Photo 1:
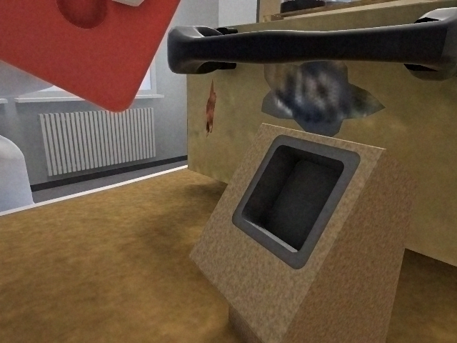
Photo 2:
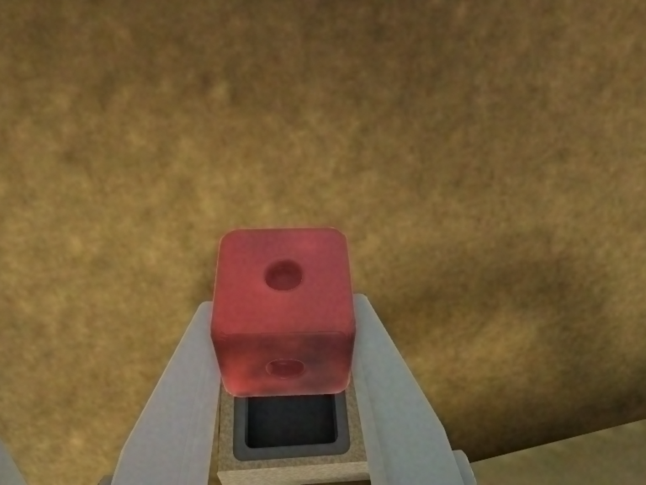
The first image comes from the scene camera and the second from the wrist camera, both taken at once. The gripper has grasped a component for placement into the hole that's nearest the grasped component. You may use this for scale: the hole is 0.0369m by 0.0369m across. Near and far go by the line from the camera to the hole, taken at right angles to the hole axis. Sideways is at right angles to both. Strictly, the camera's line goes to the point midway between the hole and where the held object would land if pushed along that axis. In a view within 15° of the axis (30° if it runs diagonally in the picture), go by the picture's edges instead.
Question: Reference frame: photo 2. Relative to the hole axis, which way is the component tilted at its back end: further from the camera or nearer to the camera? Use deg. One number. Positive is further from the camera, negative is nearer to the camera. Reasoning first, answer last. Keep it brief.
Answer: If it were straight, the component would be seen about 26° from end-on
It's seen about 30° from end-on
Its back end leans 30 - 26 = 4° further from the camera, so its leading end points nearer to the camera
So: 4
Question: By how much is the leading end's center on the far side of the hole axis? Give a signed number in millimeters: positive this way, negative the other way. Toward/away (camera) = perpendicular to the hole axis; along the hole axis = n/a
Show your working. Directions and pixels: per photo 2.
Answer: Photo 2: leading end at (287, 344), hole at (290, 399)
Photo 1: leading end at (138, 53), hole at (287, 192)
Let g be the gap along the axis, d the offset away from photo 2's camera, and s the offset to the right in photo 2
s ≈ -0.4 mm
In photo 2 it looks 15.2 mm out along the axis: 0.34 g + 0.94 d = 15.2
In photo 1 it looks 51.2 mm out along the axis: 0.69 g - 0.06 d + 0.72 s = 51.2
Solving: g = 73.7 mm, d = -10.5 mm
So: -10.5
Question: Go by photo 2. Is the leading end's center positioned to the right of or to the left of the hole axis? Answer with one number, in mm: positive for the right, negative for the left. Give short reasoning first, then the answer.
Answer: Leading end at (287, 344), hole at (290, 399)
Gap along the axis ≈ 73.6 mm
Pushed straight in, it lands at (289, 425)
Its miss has a component of 1.1 px to the left
Scale that way ≈ 2.46 px/mm
Offset = 1.1 / 2.46 = 0.4 mm
So: -0.4
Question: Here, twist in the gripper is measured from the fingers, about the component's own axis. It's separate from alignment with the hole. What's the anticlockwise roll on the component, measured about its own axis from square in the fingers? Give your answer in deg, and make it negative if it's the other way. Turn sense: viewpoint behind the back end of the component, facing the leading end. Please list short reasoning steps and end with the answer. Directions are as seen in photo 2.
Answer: Across its leading end, its midline runs from (230, 346) to (343, 342)
Square in the fingers, that would run from (230, 347) to (343, 341)
So it's rolled about 2° clockwise
So: -2
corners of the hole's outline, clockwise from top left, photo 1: (279, 143), (347, 162), (297, 255), (239, 216)
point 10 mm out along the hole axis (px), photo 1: (271, 182)
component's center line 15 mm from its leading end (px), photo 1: (80, 17)
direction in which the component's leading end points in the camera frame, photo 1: [0.74, 0.34, 0.59]
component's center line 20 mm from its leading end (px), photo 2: (285, 304)
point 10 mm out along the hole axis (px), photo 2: (290, 390)
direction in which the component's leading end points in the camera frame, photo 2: [-0.02, 0.66, 0.75]
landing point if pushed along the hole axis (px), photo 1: (300, 170)
